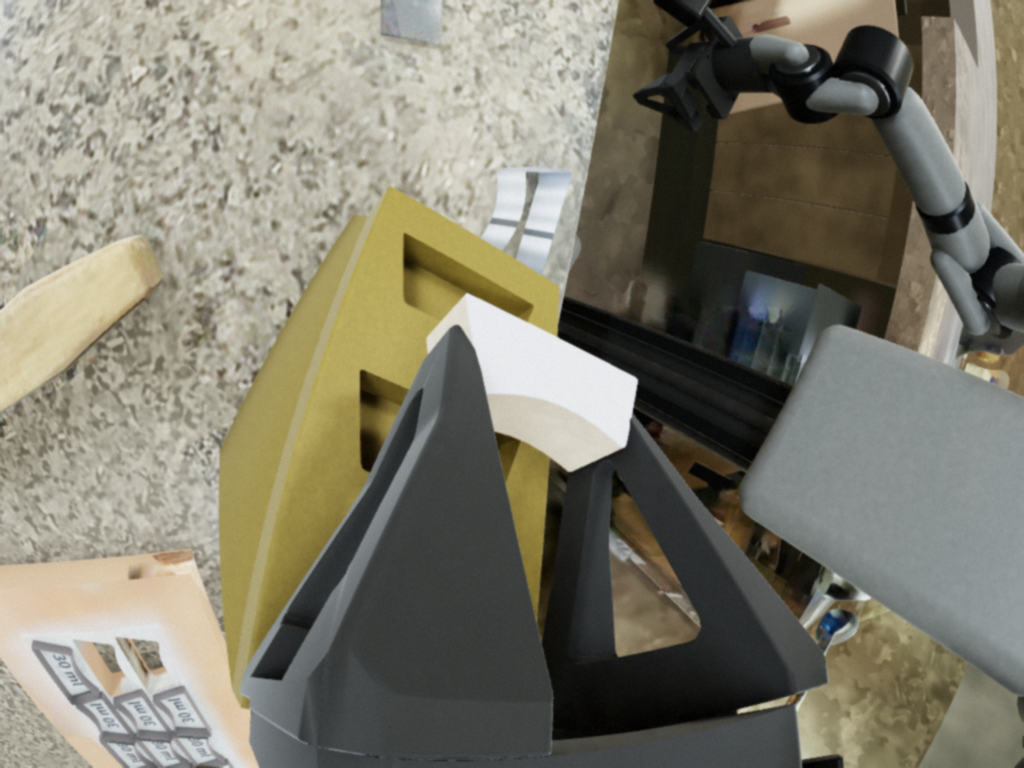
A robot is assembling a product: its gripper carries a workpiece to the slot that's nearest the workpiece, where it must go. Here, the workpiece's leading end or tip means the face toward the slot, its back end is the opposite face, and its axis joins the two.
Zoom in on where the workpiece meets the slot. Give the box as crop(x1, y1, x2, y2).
crop(240, 220, 650, 630)
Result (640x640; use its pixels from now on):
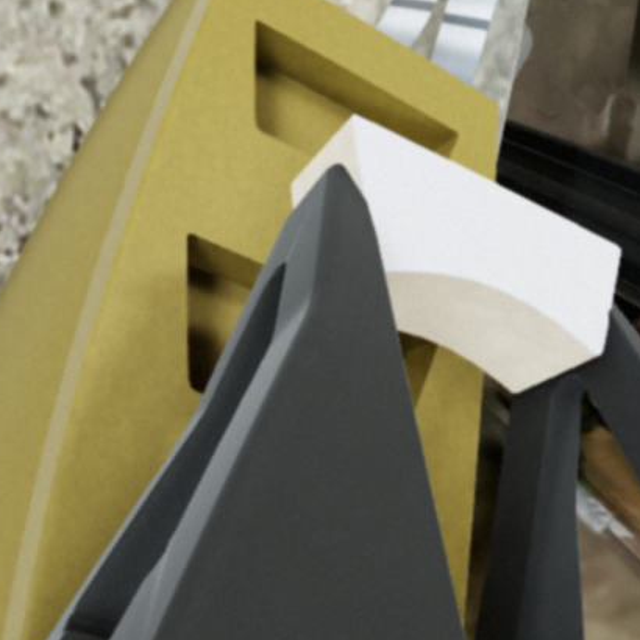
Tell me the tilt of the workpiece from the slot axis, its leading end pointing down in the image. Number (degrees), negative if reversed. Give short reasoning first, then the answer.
Leading end at (424, 299)
10 mm back along its center line: (465, 272)
If it were straight, that would be at (468, 278)
The difference has a component of 6.4 px up in the image
At about 7.17 px/mm, that's 6.4 / 7.17 = 0.9 mm
Its back end leans asin(0.9 / 10) = 5° that way, so its leading end points down in the image
So: 5
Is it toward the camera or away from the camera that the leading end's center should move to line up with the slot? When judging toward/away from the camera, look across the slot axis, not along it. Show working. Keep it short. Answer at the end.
Leading end at (424, 299), slot at (311, 355)
Gap along the axis ≈ 24.6 mm
Pushed straight in, it lands at (338, 342)
Its miss has a component of 29.1 px away from the camera
Scale that way ≈ 4.8 px/mm
Offset = 29.1 / 4.8 = 6.1 mm
So: toward
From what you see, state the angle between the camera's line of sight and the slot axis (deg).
33
